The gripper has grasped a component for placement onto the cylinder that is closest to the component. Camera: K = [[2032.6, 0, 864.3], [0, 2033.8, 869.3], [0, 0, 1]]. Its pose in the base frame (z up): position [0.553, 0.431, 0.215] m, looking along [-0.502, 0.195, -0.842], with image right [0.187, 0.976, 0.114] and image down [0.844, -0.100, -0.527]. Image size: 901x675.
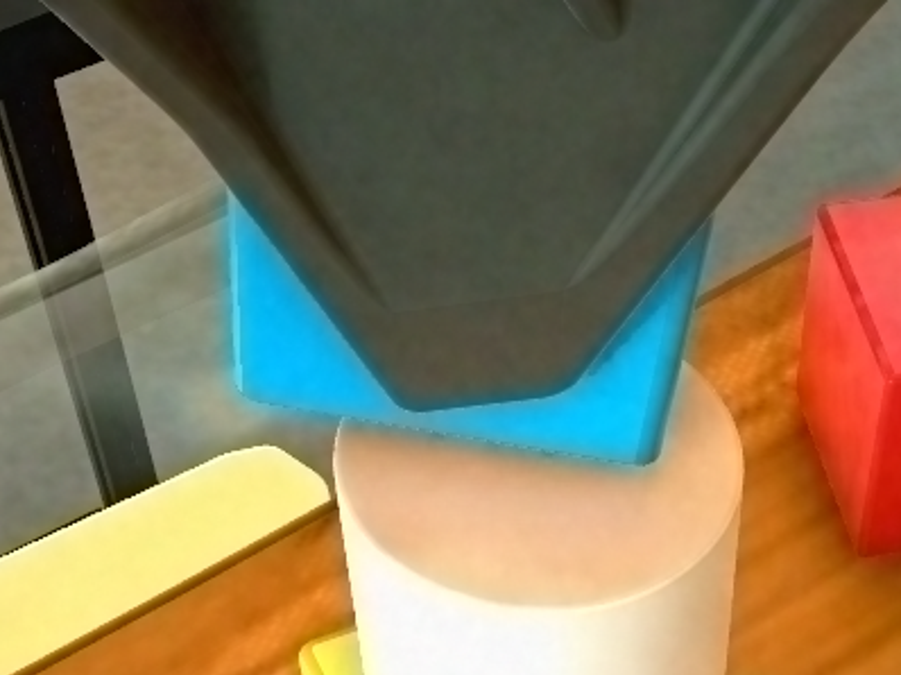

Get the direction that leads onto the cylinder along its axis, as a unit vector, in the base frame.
[0.00, 0.00, -1.00]

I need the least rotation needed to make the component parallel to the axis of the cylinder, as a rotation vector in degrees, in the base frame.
[6, -4, 0]

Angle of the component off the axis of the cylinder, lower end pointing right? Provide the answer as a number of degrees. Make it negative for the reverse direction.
-7

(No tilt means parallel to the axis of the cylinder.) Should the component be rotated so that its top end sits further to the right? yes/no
no

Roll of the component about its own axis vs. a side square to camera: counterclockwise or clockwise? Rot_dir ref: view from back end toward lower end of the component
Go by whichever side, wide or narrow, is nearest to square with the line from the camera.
clockwise

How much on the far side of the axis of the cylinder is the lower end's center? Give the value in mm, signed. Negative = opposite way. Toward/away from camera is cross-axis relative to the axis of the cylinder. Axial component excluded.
+13.2

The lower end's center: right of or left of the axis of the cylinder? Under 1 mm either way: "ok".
left

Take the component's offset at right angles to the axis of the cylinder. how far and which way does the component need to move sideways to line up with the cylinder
4.4 mm right

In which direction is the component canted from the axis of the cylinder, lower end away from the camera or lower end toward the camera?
away

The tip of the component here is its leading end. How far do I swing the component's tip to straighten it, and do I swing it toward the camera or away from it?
4°, toward the camera

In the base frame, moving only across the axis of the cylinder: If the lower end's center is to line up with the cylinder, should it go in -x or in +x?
+x
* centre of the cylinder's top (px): (541, 452)
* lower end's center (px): (470, 282)
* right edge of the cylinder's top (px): (744, 449)
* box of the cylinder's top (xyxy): [335, 309, 744, 610]
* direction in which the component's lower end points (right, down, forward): [-0.23, 0.47, 0.85]
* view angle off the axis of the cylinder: 43 degrees
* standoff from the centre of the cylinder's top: 3.4 mm
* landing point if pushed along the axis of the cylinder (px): (473, 318)
